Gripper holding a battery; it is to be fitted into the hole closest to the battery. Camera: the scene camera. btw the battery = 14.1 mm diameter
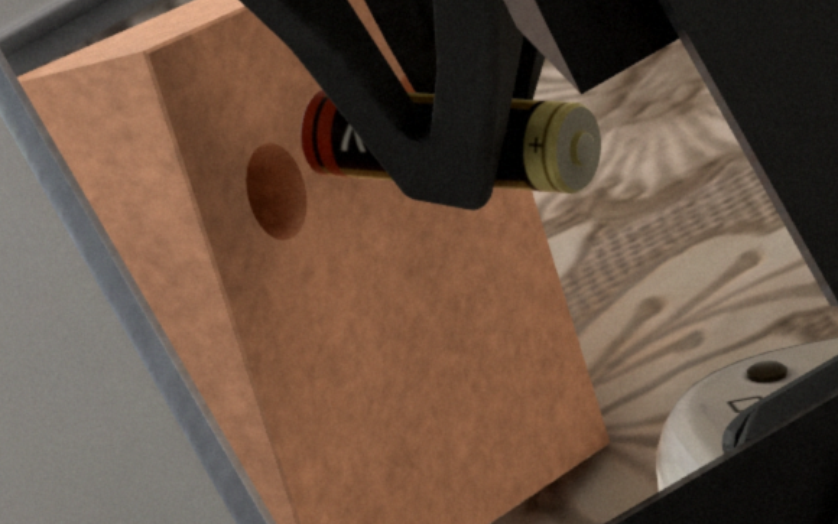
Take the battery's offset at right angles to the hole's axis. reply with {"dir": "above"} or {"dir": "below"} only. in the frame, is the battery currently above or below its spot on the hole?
{"dir": "above"}
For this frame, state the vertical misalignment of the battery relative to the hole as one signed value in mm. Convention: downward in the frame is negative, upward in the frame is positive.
+7.9 mm
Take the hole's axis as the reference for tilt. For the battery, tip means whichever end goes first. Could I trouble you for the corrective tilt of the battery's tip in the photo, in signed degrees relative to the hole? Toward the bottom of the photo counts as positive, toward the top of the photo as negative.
+14°
